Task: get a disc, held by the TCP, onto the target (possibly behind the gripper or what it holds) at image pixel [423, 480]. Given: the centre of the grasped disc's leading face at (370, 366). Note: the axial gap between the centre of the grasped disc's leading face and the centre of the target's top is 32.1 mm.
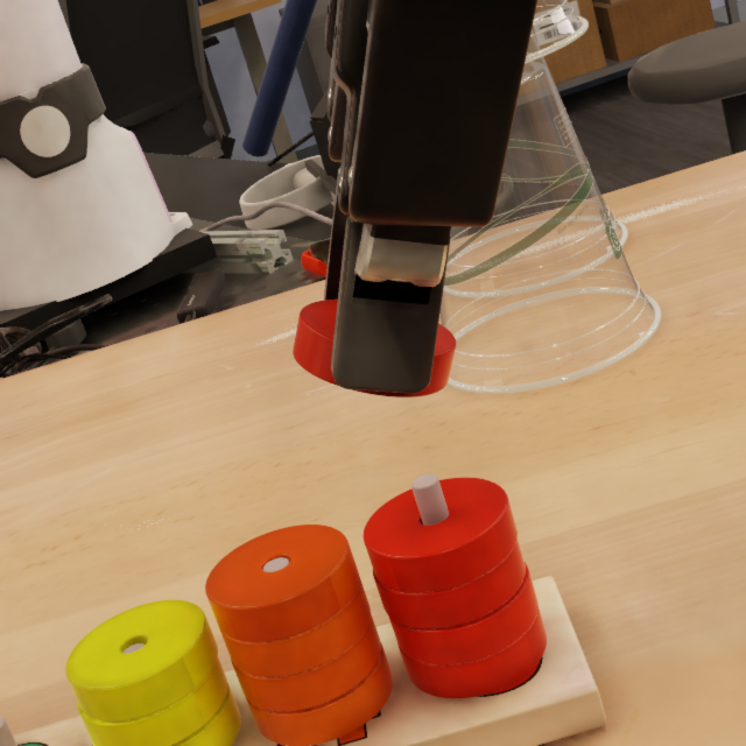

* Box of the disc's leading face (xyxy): [292, 338, 447, 398]
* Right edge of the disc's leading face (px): (446, 377)
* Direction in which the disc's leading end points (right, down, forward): [-0.19, 0.92, 0.34]
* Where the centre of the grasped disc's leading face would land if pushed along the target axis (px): (408, 484)
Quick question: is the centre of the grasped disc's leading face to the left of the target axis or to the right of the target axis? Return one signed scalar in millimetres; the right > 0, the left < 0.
-4.0
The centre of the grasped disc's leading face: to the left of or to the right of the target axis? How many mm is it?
Left, 4.0 mm
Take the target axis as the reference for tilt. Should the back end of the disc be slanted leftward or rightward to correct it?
It should be slanted leftward.
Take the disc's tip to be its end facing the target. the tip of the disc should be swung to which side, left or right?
right
